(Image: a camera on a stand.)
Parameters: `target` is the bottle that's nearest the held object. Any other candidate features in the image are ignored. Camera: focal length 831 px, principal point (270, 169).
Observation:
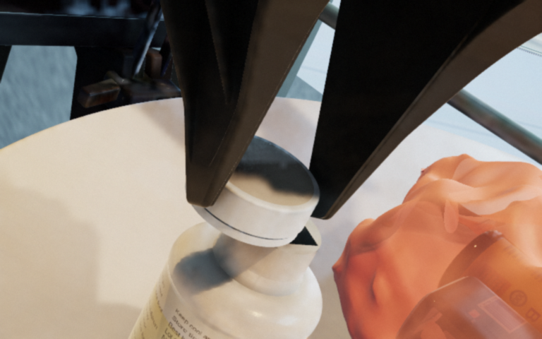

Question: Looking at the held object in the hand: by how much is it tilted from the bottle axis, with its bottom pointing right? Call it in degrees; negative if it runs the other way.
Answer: 0

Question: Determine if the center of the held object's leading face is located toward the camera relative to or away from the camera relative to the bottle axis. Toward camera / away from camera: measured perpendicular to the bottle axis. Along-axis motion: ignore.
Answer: toward
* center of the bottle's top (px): (279, 222)
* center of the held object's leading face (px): (242, 204)
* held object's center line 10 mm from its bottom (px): (256, 179)
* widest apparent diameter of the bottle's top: 93 px
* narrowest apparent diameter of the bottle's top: 46 px
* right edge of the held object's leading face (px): (297, 234)
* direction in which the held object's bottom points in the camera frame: [-0.41, 0.78, 0.47]
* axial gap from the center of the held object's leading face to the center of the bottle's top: 9 mm
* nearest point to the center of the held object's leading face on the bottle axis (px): (290, 202)
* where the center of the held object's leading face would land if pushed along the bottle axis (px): (231, 225)
